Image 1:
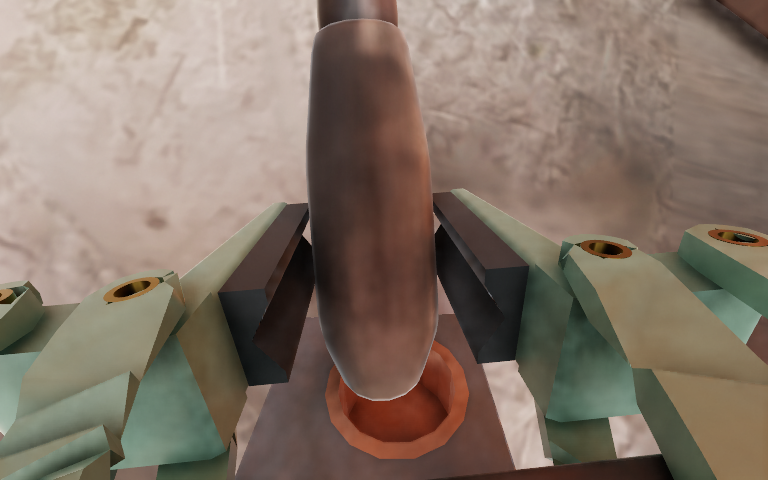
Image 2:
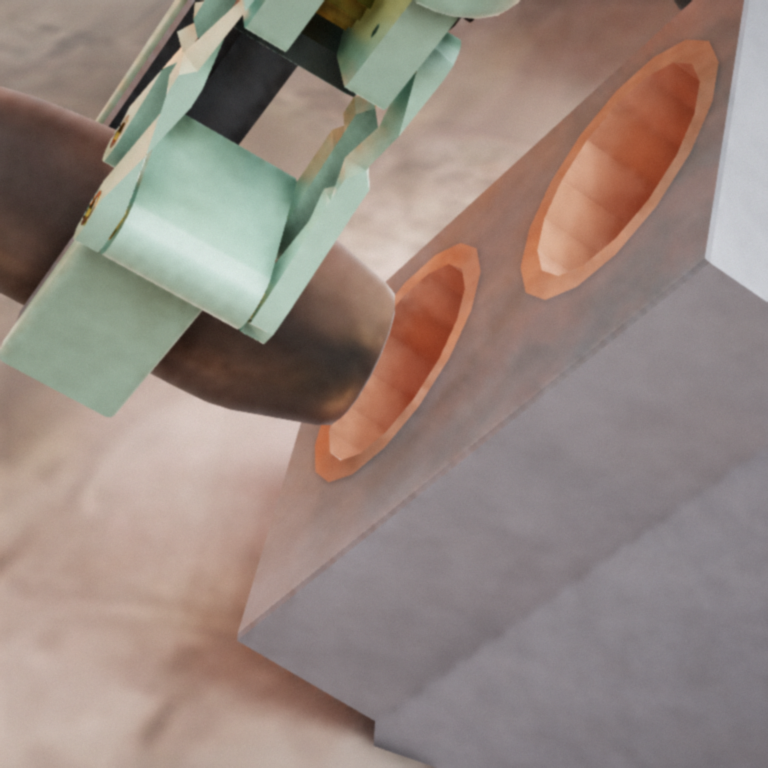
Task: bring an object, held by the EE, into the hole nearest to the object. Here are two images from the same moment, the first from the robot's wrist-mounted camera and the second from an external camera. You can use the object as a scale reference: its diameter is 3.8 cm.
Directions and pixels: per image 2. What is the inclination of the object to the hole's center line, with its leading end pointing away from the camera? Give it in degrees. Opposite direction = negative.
-6
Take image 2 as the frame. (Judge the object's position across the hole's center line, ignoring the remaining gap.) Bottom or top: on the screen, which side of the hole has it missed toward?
bottom
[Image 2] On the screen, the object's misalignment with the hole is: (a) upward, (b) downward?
(b) downward
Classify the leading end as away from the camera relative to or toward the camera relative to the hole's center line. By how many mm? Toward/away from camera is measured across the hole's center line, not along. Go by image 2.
4 mm toward
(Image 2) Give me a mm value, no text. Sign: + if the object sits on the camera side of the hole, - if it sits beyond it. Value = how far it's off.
4
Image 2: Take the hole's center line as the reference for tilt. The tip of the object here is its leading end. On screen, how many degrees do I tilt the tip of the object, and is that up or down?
7°, down
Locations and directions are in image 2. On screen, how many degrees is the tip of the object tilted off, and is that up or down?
7°, up
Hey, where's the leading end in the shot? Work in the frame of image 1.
(382, 371)
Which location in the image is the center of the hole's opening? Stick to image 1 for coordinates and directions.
(396, 381)
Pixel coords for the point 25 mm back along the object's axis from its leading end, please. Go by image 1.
(378, 310)
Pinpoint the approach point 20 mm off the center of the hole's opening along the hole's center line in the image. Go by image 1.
(394, 342)
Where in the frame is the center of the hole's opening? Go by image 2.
(395, 361)
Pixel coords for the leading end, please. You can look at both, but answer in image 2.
(364, 360)
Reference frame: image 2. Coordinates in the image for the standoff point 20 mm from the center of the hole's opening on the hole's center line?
(307, 304)
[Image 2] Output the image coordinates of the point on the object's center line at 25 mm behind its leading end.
(242, 301)
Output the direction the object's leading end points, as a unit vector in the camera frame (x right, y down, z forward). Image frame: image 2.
[0.88, 0.43, 0.20]
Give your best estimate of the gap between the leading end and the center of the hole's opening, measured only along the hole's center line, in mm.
6
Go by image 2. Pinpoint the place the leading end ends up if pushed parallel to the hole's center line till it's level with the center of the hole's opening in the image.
(391, 377)
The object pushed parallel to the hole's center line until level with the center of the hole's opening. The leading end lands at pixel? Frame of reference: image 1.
(383, 382)
